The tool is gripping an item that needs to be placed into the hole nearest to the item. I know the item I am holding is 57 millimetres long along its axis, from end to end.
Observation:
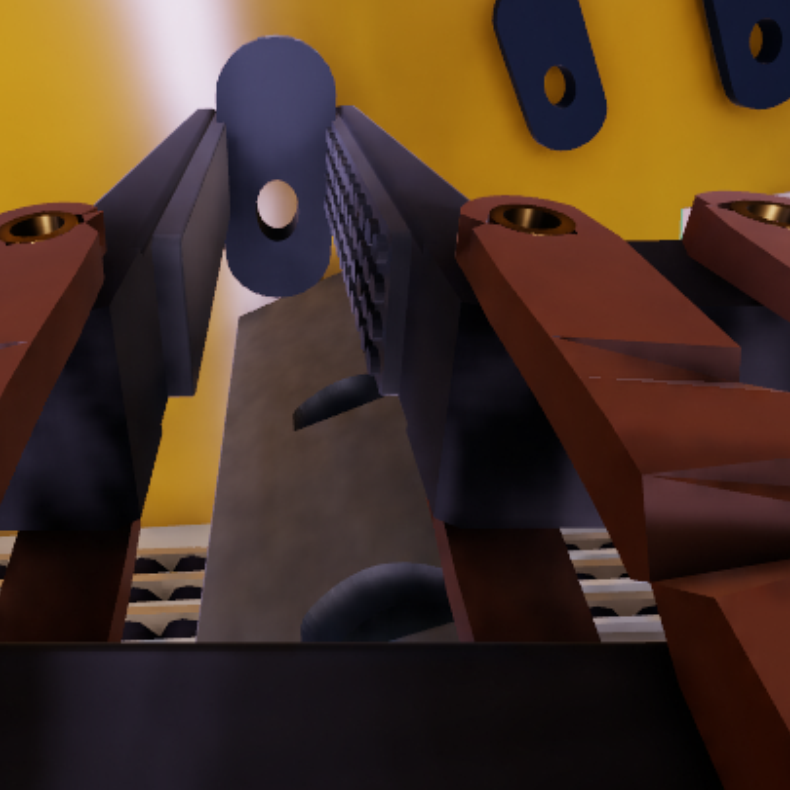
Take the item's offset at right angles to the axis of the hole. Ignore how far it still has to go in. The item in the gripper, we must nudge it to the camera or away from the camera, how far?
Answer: Away from the camera, 2 mm.
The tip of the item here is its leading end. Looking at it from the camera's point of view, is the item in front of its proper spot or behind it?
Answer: front
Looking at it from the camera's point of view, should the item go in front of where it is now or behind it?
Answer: behind
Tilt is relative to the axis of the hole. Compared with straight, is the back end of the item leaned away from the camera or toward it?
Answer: Toward the camera
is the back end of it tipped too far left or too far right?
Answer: right
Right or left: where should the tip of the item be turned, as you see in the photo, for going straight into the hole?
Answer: right
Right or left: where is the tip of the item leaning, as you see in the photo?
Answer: left
